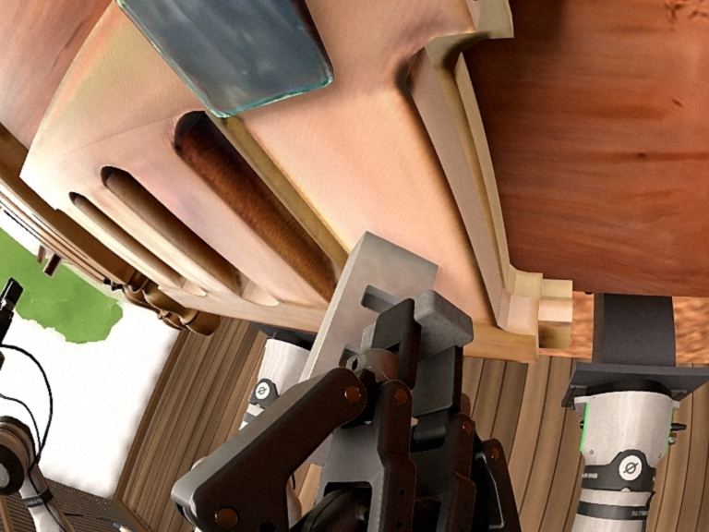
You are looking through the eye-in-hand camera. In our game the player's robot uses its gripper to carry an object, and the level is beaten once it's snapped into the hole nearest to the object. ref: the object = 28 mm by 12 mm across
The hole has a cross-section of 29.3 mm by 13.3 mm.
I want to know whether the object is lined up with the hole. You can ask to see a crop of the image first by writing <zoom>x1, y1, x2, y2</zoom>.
<zoom>330, 290, 500, 460</zoom>
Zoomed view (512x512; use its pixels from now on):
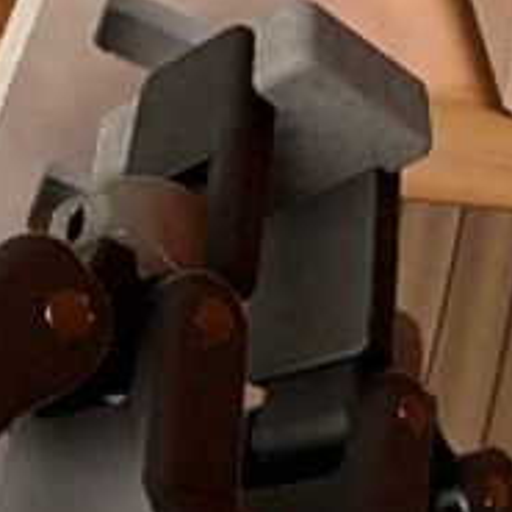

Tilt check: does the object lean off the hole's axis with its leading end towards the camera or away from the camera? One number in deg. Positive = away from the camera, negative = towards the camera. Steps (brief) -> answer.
If it were straight, the object would be seen about 23° from end-on
It's seen about 49° from end-on
Its rear end leans 49 - 23 = 26° away from the camera, so its leading end points towards the camera
Answer: -26

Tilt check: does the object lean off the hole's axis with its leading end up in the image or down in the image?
Down

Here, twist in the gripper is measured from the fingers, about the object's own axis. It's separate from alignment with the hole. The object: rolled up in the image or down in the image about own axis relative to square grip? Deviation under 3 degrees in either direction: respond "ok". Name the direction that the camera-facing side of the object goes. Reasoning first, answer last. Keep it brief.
Across its leading end, its midline runs from [156, 223] to [163, 158]
Square in the fingers, that would run from [155, 223] to [164, 158]
So it's rolled about 1° down in the image
Answer: ok

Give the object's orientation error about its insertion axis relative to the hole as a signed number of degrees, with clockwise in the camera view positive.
-2°

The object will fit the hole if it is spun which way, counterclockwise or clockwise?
clockwise

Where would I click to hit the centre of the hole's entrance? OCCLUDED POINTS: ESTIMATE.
[112, 225]

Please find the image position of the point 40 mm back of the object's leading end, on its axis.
[363, 79]

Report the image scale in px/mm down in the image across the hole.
5.7

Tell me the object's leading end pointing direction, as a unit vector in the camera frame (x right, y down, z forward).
[-0.61, 0.50, 0.61]

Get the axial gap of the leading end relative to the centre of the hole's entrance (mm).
25.8 mm

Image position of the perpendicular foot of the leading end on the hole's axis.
[167, 205]

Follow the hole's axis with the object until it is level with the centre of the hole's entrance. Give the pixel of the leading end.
[106, 211]
